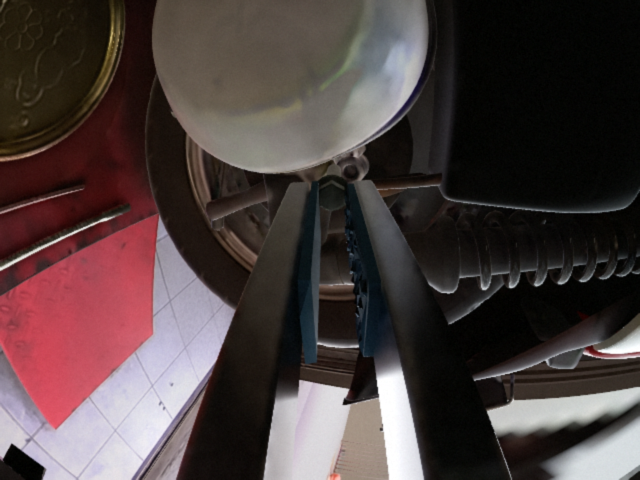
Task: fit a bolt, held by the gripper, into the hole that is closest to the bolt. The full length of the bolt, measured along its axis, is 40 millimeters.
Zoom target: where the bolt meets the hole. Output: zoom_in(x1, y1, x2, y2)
zoom_in(290, 120, 390, 220)
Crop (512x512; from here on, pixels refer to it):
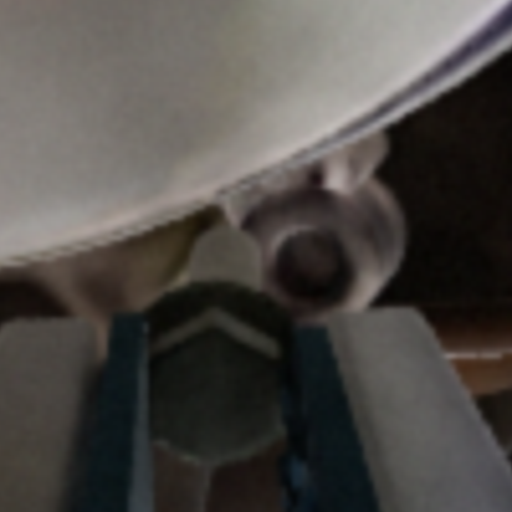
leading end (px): (226,257)
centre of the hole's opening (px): (304,262)
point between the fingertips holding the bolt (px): (214,461)
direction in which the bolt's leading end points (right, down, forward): [0.07, -0.43, 0.90]
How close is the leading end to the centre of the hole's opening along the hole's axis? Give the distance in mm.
Unclear when looking along the axis: probably 10 to 26 mm. A side view would settle it.
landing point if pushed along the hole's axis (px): (269,229)
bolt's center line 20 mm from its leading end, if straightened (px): (170,295)
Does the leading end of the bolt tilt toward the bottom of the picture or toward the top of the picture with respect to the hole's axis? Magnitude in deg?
4.1° up
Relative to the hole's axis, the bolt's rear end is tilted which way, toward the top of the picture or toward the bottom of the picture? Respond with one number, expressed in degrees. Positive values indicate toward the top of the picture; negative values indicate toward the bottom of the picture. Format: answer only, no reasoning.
-4.1
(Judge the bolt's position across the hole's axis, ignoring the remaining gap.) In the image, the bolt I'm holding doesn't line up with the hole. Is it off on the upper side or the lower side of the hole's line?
upper
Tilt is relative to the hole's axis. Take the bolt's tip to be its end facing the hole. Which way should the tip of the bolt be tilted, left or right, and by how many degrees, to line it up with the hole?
Right, 10.7 degrees
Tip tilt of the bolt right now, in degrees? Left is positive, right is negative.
+10.7°
